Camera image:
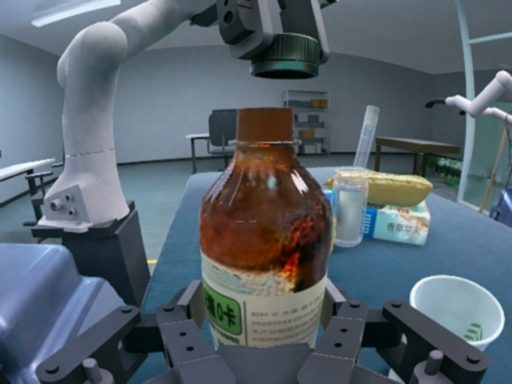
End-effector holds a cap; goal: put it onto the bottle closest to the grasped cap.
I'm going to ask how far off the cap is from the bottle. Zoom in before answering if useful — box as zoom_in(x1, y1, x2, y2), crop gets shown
zoom_in(220, 0, 390, 170)
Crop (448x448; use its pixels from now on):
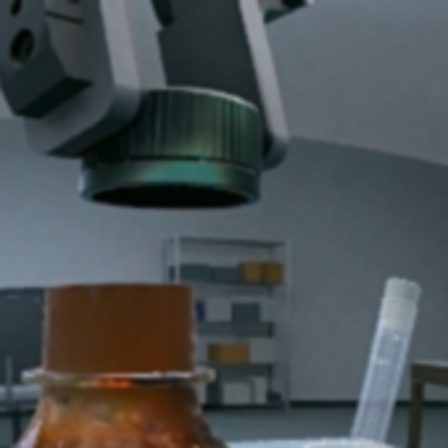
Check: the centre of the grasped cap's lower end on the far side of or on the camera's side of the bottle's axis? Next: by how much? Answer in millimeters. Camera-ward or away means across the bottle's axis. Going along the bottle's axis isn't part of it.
Hard to tell from this view: probably between 10.0 mm to the camera's side and 18.0 mm to the far side. A closer look or another angle would help.
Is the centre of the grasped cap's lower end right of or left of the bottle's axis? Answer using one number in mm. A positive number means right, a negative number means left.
8.7
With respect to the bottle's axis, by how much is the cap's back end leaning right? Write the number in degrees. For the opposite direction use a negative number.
1
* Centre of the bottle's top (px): (120, 287)
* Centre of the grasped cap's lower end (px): (170, 198)
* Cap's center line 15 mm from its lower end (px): (170, 116)
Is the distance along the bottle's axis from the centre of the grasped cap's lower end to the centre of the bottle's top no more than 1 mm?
No
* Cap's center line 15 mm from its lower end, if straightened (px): (167, 116)
